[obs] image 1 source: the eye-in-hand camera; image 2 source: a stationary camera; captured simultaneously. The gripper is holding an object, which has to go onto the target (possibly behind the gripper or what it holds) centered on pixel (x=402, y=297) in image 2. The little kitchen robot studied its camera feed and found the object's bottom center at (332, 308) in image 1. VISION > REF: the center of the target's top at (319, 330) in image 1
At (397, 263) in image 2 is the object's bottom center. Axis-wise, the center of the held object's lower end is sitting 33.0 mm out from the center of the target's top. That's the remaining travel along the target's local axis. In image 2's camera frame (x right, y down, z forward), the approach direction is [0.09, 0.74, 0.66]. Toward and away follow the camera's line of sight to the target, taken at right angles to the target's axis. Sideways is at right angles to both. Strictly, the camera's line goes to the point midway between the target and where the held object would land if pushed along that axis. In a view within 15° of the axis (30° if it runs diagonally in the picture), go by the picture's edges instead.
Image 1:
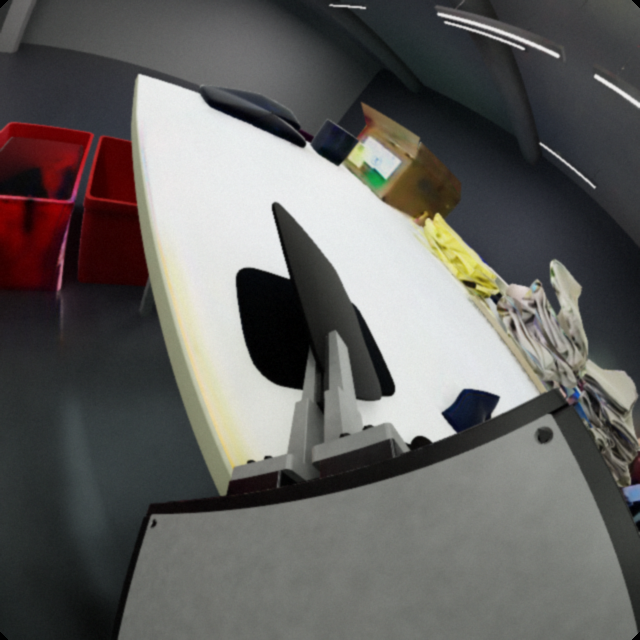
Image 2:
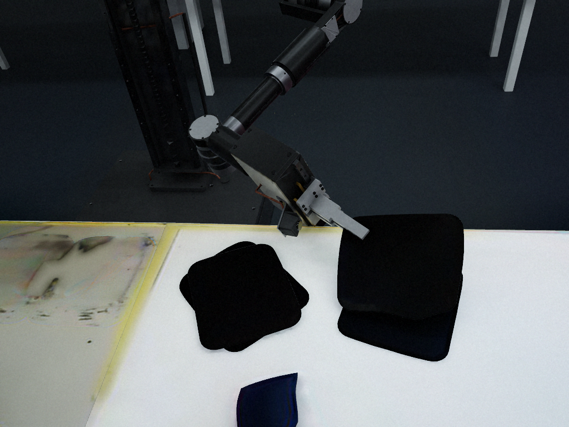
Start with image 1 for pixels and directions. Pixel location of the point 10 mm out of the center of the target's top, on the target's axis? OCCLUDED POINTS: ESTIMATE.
(326, 322)
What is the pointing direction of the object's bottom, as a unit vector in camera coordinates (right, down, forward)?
[-0.86, 0.42, 0.29]
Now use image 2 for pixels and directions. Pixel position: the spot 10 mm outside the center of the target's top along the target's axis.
(403, 291)
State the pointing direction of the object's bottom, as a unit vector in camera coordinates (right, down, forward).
[0.35, 0.42, 0.84]
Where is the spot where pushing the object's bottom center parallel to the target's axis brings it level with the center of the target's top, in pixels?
(395, 283)
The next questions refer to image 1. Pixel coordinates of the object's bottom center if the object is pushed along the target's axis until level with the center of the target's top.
(306, 337)
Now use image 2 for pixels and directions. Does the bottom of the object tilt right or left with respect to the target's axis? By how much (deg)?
Right, 9.6°
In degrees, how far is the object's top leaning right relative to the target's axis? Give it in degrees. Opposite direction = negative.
-9.6
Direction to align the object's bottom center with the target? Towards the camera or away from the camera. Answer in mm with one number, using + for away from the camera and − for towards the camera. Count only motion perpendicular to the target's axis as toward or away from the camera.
-18.0
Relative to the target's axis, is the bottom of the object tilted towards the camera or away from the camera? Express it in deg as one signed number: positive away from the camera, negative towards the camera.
24.0
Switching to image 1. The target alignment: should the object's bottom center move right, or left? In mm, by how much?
Right, 4.0 mm
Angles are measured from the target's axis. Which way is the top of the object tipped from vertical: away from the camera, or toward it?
away
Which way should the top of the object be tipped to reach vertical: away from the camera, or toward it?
toward
